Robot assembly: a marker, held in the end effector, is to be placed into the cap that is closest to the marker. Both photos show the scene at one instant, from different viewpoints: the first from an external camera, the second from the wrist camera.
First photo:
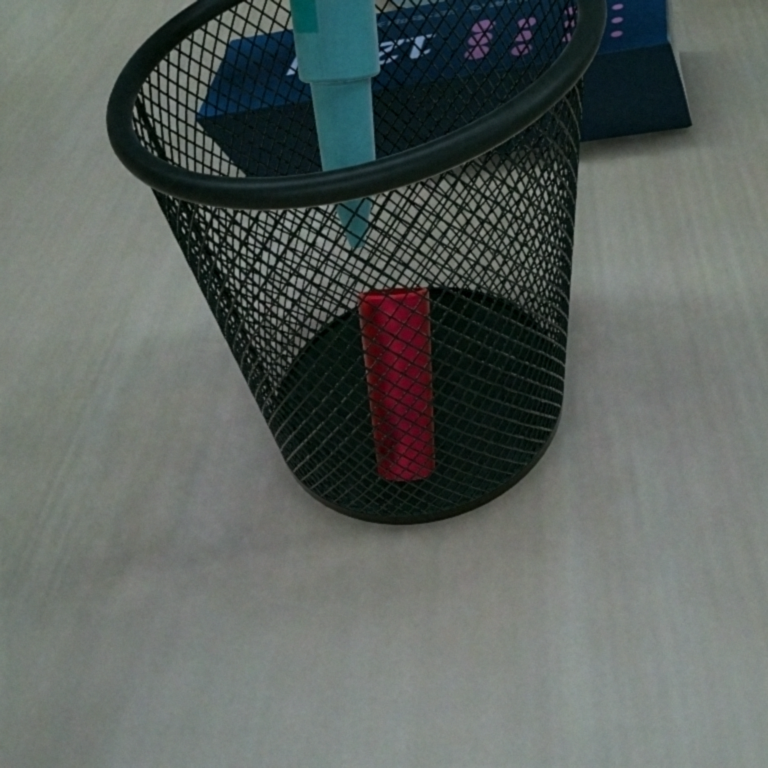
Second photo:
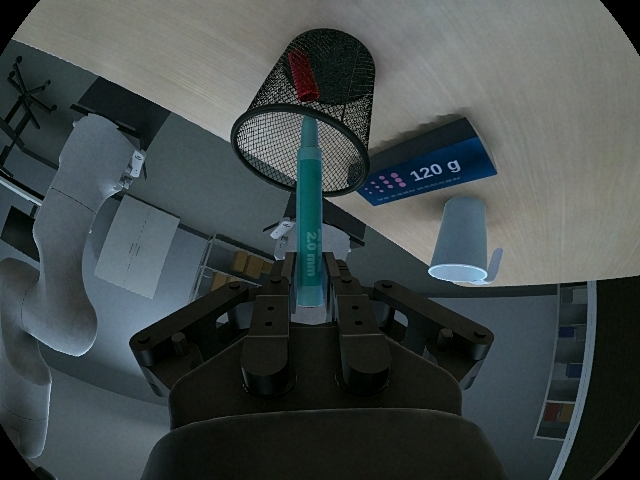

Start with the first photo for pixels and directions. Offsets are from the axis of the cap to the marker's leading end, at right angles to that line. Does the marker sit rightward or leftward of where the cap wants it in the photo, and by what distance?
Leftward, 7 mm

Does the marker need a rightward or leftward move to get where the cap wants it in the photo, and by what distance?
Rightward, 7 mm

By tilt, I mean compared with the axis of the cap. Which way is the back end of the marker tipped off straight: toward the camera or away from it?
The back end is tipped toward the camera.

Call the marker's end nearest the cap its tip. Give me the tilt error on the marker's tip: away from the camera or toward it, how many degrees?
Away from the camera, 15°

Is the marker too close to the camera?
Yes.
